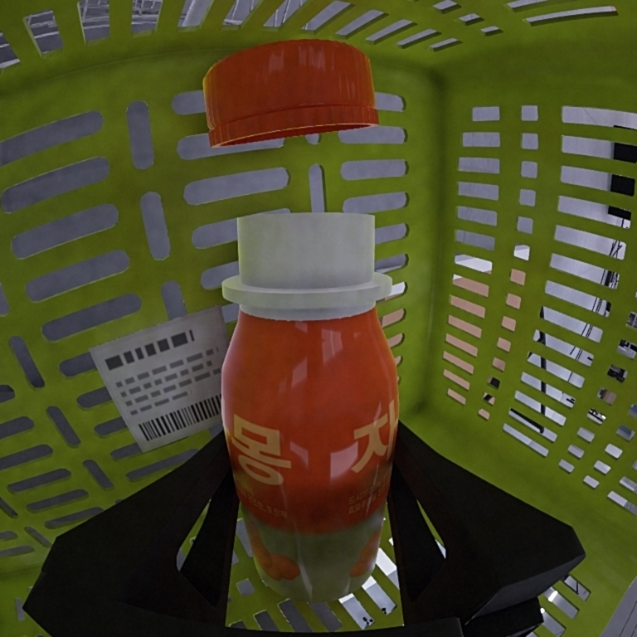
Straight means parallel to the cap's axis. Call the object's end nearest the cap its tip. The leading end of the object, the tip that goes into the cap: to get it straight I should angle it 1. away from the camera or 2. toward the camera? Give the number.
2

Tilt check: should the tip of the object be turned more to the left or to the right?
left

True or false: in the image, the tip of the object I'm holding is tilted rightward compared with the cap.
True
